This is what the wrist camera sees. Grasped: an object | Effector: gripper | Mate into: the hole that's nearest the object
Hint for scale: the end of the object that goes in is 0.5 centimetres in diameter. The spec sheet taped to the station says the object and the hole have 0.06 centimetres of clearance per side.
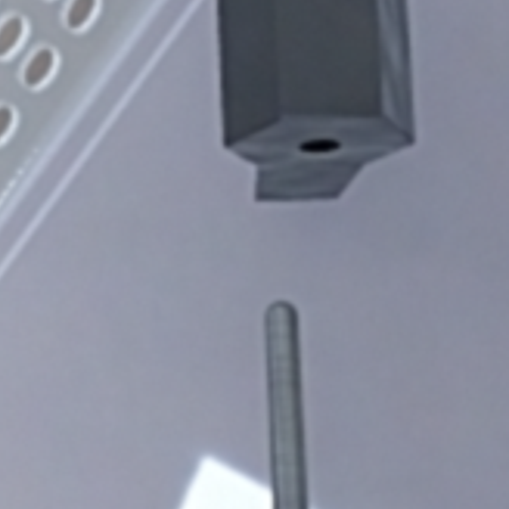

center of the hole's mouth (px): [319, 146]
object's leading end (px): [280, 302]
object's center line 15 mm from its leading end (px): [285, 396]
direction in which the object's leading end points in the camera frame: [-0.03, -0.92, 0.38]
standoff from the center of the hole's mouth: 2.3 cm
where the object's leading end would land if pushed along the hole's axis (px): [273, 152]

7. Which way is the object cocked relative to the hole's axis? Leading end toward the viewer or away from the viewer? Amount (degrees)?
17° away

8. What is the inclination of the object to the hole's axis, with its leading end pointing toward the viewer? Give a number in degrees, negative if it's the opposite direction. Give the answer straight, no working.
-17

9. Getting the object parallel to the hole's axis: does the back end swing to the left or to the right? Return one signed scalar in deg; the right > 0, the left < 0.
-1

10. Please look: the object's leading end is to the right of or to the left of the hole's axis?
left

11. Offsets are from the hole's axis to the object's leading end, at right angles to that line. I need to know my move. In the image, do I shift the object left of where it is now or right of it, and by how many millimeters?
Right of it, 7 mm
